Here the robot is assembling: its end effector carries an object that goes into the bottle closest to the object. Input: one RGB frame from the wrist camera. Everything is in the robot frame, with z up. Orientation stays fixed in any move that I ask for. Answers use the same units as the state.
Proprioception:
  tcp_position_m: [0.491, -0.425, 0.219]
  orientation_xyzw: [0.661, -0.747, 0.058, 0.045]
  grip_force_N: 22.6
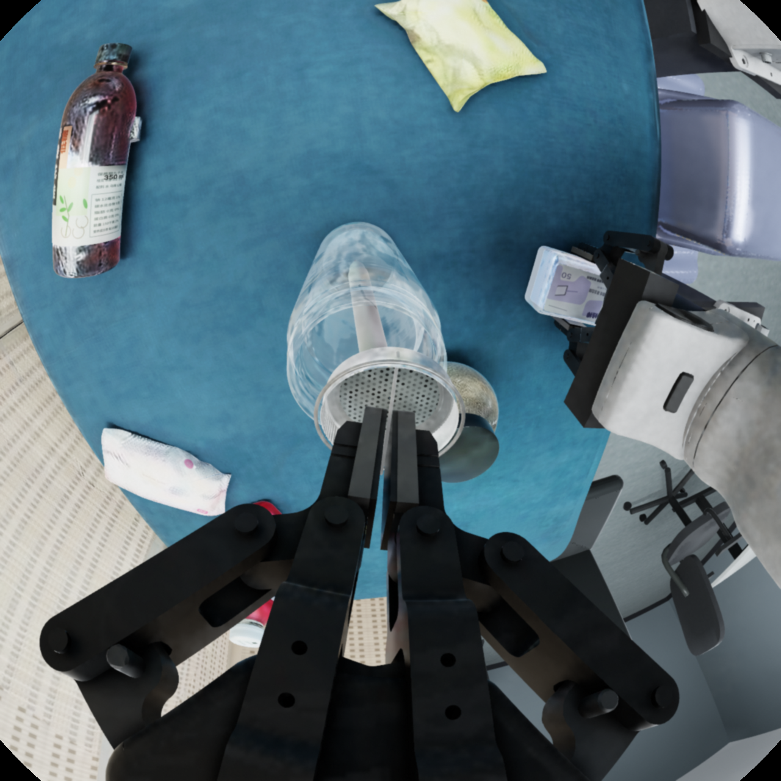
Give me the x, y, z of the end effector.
[0.491, -0.425, 0.219]
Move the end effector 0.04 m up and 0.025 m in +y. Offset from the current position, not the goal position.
[0.000, 0.025, 0.040]
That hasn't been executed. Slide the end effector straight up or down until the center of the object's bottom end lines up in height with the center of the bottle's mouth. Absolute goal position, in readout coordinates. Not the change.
[0.491, -0.425, 0.214]
